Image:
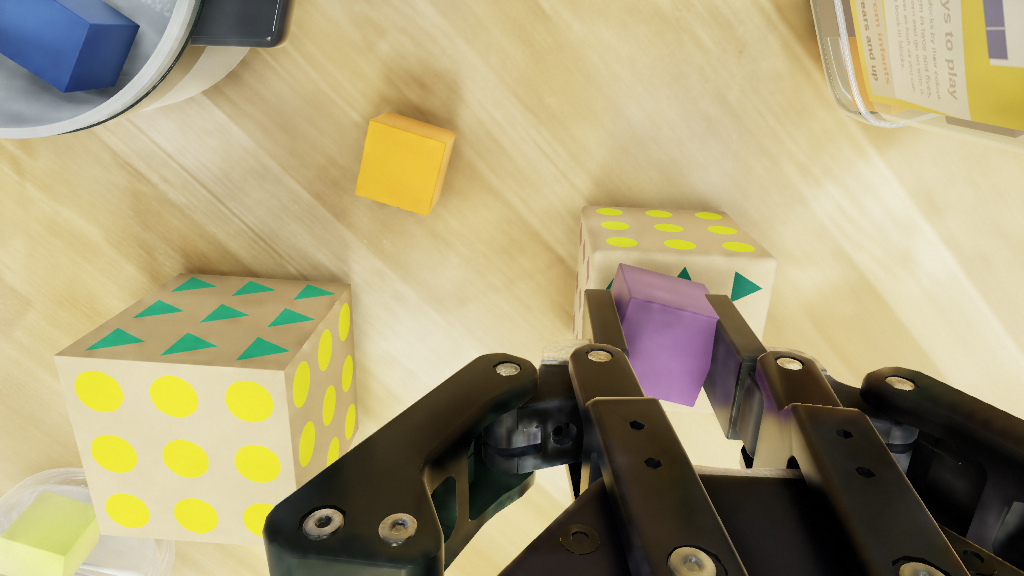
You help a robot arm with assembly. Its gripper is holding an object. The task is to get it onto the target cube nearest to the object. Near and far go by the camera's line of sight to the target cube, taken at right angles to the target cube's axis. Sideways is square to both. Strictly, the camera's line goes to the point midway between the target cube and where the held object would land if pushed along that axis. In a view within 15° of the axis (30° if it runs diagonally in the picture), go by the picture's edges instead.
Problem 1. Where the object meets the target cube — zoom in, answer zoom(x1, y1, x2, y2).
zoom(390, 56, 910, 576)
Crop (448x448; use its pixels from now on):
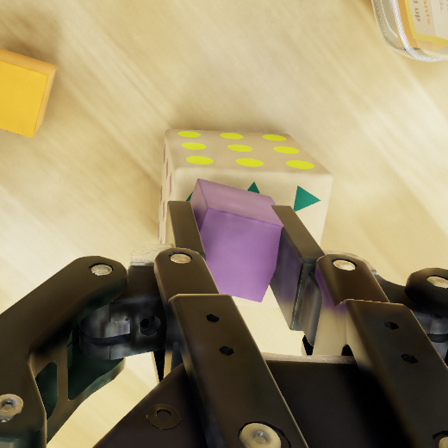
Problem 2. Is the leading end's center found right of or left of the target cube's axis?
left
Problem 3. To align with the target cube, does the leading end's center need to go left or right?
right
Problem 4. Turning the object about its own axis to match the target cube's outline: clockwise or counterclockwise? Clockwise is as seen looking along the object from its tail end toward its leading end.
counterclockwise
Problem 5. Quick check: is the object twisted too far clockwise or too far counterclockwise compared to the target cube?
clockwise
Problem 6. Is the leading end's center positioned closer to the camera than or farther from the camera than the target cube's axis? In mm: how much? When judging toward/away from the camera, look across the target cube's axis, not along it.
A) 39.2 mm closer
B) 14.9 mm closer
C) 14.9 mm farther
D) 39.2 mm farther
B
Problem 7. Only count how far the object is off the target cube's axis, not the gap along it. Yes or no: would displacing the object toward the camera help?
No
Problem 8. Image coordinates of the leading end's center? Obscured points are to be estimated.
[221, 221]
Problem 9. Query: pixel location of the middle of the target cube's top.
[245, 243]
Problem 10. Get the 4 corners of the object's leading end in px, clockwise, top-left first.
[197, 177], [271, 196], [244, 262], [174, 245]
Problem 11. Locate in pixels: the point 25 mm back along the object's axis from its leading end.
[235, 256]
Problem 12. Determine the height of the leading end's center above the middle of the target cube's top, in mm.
7.2 mm
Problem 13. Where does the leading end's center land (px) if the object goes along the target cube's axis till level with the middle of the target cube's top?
[218, 212]
